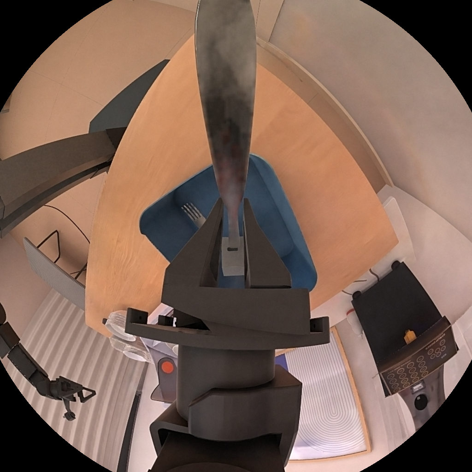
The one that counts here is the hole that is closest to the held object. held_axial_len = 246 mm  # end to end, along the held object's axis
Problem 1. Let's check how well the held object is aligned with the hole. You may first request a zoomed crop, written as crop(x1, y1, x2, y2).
crop(190, 200, 290, 300)
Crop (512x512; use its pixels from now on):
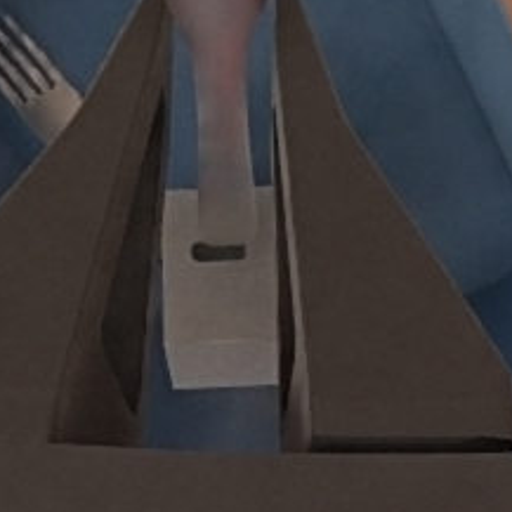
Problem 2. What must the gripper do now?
Tilt the held object's rear end 12° away from the camera, pivoting on its leading end. Move the held object 3 mm left and 5 mm away from the camera. Then guide it straight in.
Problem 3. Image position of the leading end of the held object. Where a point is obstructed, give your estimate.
[228, 241]
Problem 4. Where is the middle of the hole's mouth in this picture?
[219, 251]
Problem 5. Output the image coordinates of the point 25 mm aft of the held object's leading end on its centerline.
[227, 214]
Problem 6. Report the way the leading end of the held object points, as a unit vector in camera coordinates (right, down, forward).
[0.00, 0.30, 0.95]
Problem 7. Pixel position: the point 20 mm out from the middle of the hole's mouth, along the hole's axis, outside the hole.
[218, 218]
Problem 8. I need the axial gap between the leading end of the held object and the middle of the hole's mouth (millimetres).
17 mm
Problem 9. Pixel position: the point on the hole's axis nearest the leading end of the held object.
[218, 222]
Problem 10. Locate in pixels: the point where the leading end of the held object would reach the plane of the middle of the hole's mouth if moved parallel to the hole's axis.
[228, 268]
